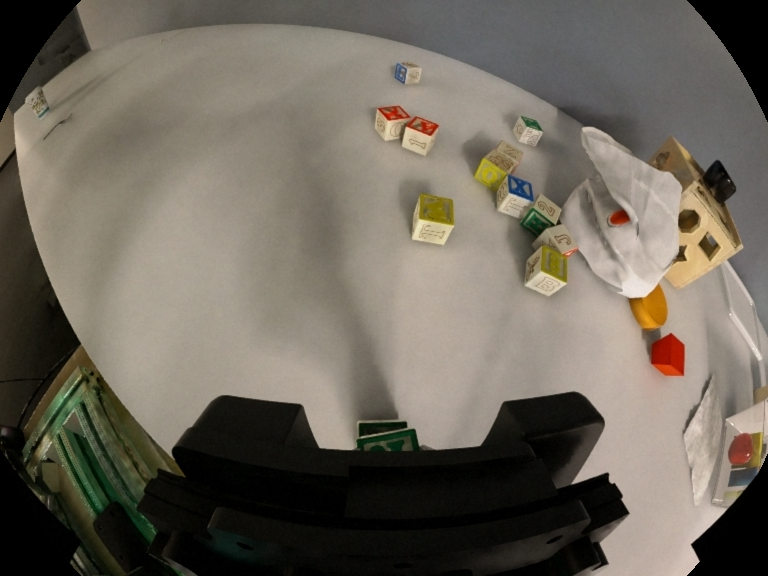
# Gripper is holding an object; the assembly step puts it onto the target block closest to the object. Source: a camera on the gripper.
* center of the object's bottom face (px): (390, 455)
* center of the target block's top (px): (384, 446)
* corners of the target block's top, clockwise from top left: (358, 422), (407, 420), (409, 467), (359, 470)
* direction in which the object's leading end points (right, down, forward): [0.01, 0.45, 0.89]
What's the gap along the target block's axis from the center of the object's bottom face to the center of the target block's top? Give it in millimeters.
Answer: Unclear when looking along the axis: roughly 0 to 7 mm. A side view would help.
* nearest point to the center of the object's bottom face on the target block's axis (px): (384, 446)
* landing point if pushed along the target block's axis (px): (389, 455)
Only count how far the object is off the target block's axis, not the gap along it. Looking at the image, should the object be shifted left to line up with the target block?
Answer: Yes
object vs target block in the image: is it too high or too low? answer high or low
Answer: low
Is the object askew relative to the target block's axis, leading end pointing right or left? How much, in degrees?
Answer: Hard to tell from this view: probably between 11° left and 18° right. A closer look or another angle would help.
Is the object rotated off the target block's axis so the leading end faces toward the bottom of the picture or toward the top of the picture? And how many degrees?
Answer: Unclear from this view: somewhere between 17° up and 12° down. I'd look again from closer, or from another side.
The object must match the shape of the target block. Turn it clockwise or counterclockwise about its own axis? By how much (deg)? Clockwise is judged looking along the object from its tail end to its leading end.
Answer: clockwise, 9°
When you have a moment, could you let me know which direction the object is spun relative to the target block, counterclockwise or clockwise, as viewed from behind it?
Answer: Counterclockwise
